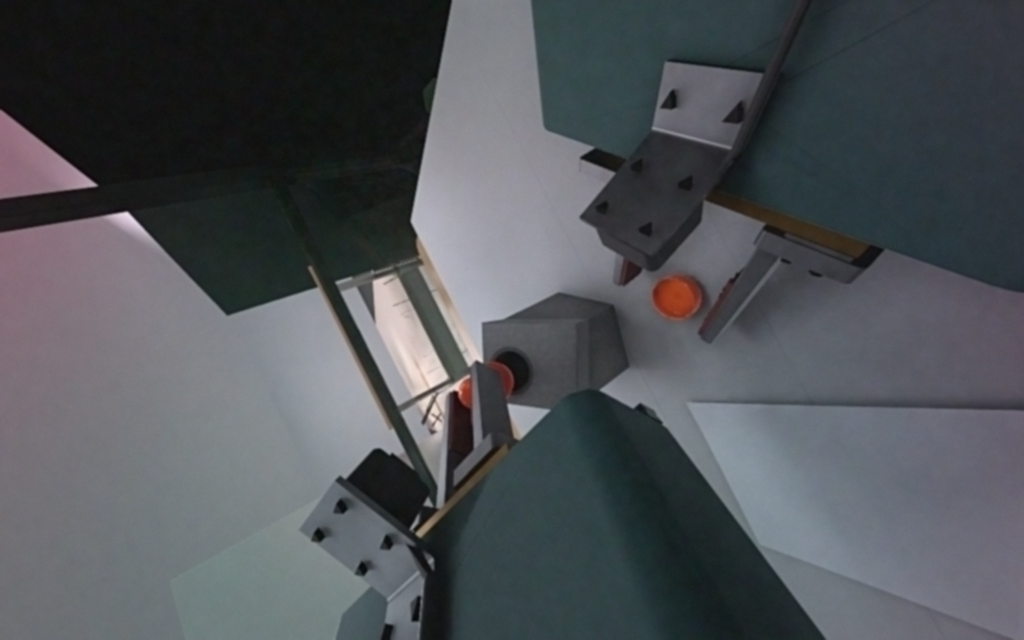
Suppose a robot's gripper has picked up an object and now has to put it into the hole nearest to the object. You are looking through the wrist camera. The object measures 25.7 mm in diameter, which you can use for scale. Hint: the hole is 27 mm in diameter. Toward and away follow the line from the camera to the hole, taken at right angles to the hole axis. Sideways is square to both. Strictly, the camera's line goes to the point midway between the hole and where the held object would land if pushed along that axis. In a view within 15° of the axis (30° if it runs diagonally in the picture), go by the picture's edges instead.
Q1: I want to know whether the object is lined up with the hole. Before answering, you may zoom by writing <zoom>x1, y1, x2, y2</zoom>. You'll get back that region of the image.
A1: <zoom>440, 310, 550, 420</zoom>
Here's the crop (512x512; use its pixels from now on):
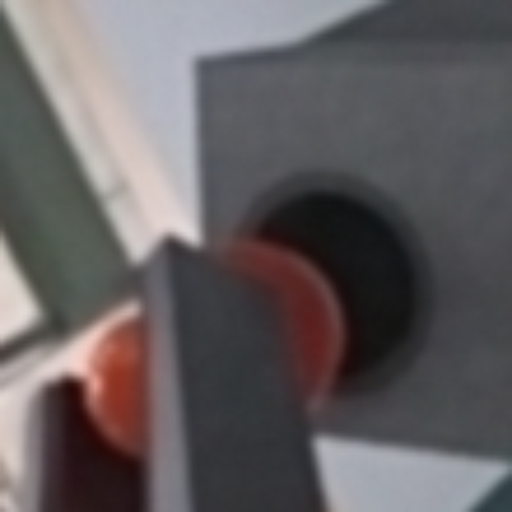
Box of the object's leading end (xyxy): [209, 248, 343, 399]
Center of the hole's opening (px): (328, 284)
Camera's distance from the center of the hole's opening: 20.2 cm
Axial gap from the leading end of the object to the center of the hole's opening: 3.0 mm
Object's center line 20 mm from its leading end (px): (202, 360)
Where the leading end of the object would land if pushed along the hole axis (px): (284, 318)
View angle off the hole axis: 30 degrees
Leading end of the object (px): (275, 324)
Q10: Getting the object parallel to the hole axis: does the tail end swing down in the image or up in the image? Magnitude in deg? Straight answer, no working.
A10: 0 degrees
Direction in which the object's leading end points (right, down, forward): [0.44, -0.06, 0.90]
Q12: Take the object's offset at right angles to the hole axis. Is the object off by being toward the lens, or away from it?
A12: Away from the lens, 9.1 mm.
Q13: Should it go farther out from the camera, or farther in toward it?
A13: Farther in toward the camera, 9.1 mm.
